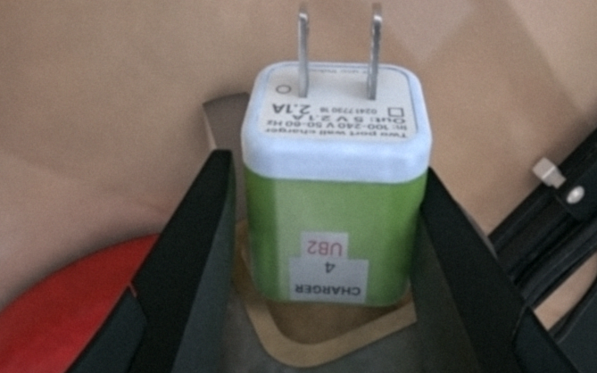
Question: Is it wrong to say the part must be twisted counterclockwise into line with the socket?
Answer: No

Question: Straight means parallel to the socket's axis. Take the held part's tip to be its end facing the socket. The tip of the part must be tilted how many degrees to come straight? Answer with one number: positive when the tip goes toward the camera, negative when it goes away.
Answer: -3.8°

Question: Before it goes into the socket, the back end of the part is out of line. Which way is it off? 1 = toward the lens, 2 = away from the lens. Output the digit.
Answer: 2

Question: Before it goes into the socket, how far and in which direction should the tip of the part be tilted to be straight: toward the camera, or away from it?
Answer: 3.8° away from the camera
